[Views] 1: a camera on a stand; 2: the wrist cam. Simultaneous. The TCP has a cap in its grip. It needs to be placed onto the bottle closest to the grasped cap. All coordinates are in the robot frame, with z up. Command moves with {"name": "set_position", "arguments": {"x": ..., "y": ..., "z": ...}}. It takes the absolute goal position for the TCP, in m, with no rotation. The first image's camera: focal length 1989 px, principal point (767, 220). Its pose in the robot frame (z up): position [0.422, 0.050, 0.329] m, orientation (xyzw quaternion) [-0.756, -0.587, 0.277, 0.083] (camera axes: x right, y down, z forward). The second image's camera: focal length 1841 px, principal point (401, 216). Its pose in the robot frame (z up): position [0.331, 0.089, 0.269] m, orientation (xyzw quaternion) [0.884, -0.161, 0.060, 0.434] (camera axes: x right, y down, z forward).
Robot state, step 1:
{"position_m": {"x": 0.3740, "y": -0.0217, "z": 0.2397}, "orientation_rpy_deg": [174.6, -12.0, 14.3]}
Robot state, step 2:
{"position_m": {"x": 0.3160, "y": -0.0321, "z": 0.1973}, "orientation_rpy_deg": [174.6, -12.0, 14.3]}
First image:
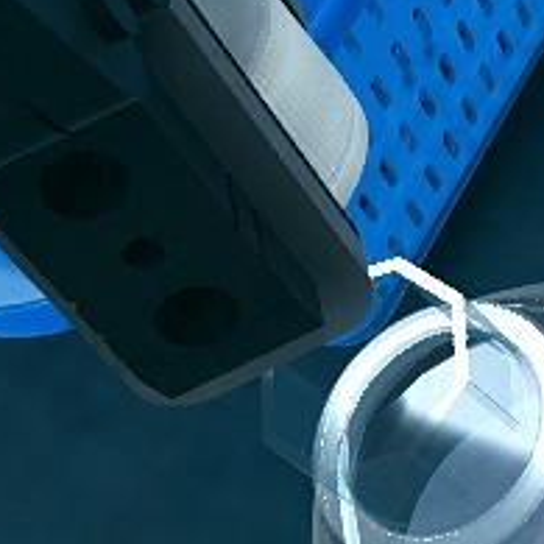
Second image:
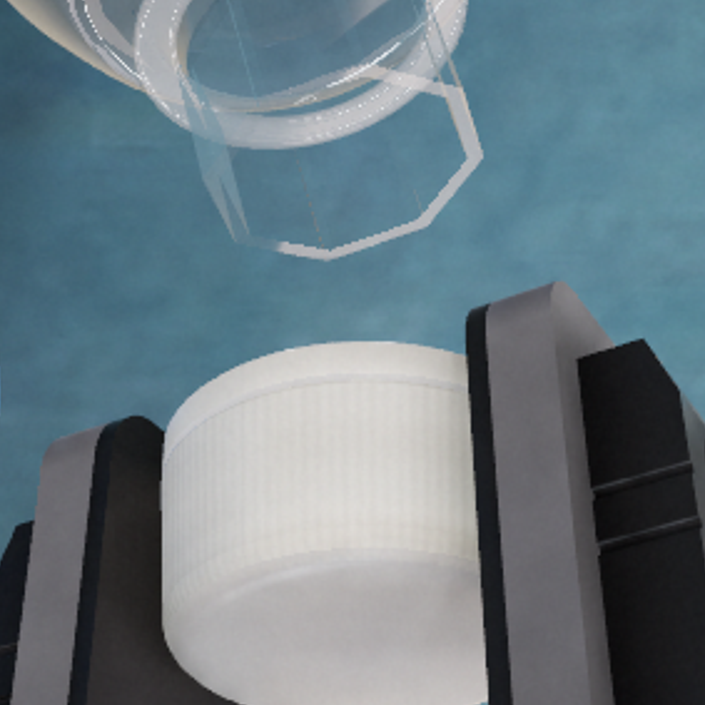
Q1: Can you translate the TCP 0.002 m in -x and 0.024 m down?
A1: {"name": "set_position", "arguments": {"x": 0.3140, "y": -0.0321, "z": 0.1733}}

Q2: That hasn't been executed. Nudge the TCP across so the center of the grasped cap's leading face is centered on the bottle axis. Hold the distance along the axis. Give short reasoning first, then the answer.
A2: Now at {"x": 0.3160, "y": -0.0321, "z": 0.1973}
Move by {"x": 0.0053, "y": -0.0011, "z": 0.0000}
x: 0.3160 + 0.0053 = 0.3213
y: -0.0321 - 0.0011 = -0.0332
z: 0.1973 + 0.0000 = 0.1973
So: {"name": "set_position", "arguments": {"x": 0.3213, "y": -0.0332, "z": 0.1973}}
